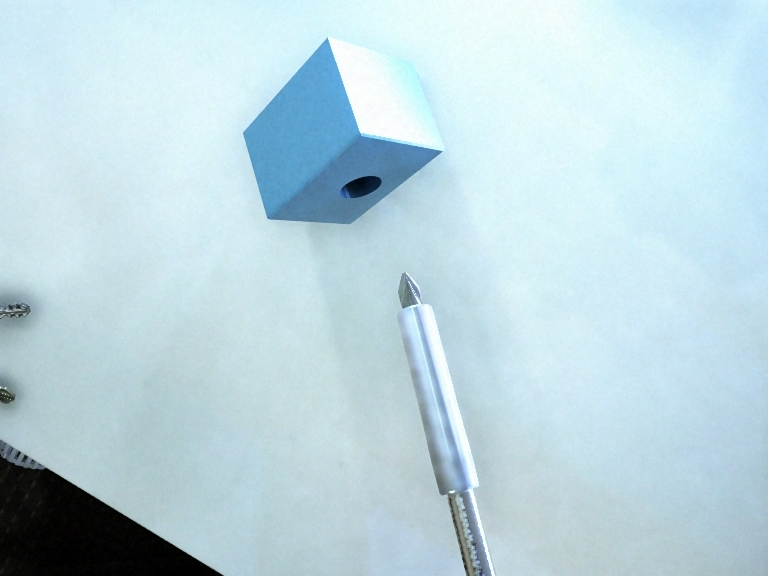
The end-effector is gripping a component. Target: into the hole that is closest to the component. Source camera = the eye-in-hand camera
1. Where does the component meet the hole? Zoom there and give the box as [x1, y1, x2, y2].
[220, 110, 490, 380]
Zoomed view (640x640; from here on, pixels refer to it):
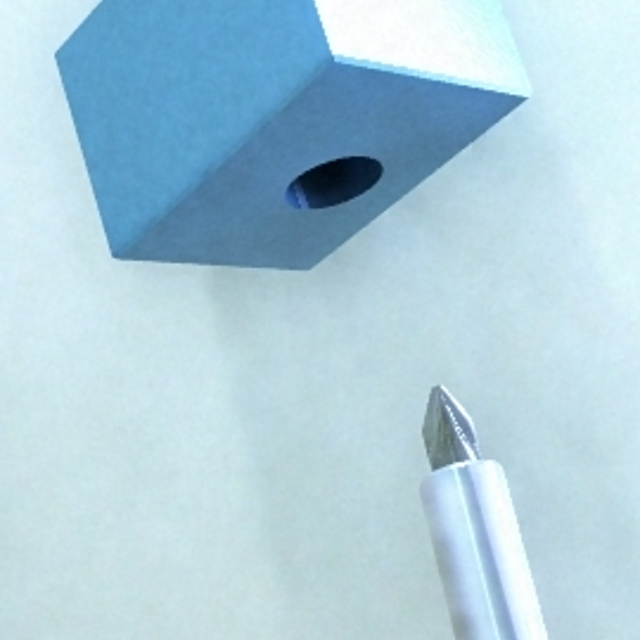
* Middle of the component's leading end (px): (436, 386)
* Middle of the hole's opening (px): (334, 183)
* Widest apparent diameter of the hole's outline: 103 px
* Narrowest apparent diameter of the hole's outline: 44 px
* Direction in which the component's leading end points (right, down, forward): [-0.22, -0.92, 0.31]
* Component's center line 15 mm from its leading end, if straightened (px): (476, 504)
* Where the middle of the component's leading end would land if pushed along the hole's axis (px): (367, 182)
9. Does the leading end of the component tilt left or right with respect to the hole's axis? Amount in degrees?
4 deg right
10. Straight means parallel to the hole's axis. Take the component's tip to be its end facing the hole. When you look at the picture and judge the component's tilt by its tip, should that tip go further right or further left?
The tip should go further left.
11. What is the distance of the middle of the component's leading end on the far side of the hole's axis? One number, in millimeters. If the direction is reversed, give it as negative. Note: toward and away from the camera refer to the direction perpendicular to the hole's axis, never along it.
2.8
